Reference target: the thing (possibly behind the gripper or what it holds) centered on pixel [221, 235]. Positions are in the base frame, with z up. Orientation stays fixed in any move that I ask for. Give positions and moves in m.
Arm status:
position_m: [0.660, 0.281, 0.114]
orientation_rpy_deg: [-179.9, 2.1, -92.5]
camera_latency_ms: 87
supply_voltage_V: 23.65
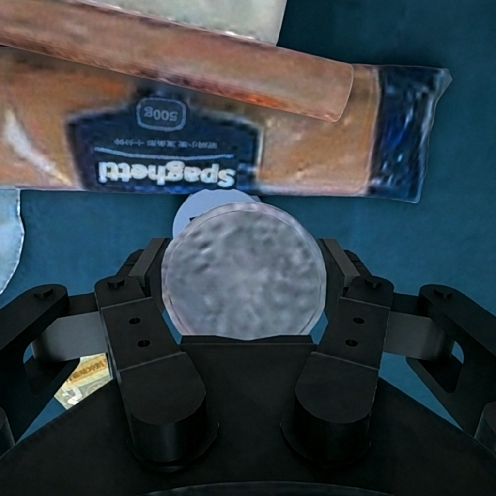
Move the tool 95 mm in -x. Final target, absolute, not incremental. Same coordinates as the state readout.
[0.565, 0.281, 0.114]
